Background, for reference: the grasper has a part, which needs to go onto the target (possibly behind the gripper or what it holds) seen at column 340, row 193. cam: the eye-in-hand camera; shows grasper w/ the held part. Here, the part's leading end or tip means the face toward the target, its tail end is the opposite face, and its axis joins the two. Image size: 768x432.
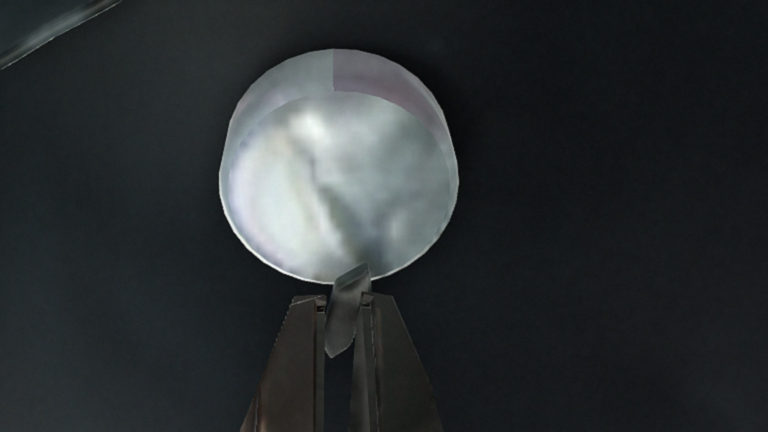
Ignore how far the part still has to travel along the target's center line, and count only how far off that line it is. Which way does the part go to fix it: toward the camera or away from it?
Toward the camera, 17.1 mm.
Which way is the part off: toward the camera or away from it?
Away from the camera, 17.1 mm.
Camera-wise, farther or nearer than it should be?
Farther
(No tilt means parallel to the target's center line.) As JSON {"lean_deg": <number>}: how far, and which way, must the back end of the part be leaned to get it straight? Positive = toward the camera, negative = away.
{"lean_deg": 4}
